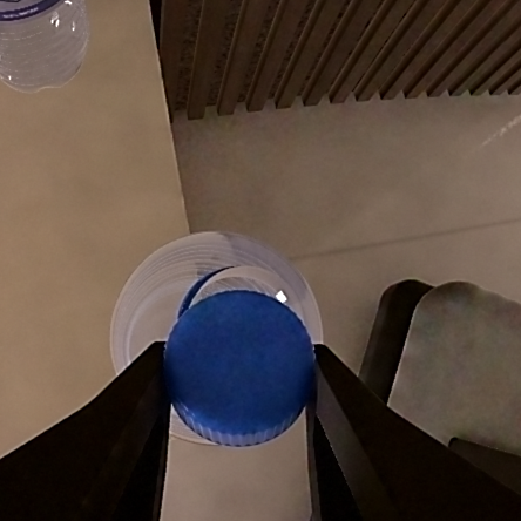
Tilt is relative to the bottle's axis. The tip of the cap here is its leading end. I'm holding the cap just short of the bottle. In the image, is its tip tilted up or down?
Down

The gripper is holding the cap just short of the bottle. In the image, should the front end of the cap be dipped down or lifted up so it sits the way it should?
up

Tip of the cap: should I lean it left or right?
Left.

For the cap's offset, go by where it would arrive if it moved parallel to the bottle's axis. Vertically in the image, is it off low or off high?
Low

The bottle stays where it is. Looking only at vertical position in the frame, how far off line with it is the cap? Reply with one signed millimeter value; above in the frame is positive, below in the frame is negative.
-11.5 mm

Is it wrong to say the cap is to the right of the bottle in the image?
Yes
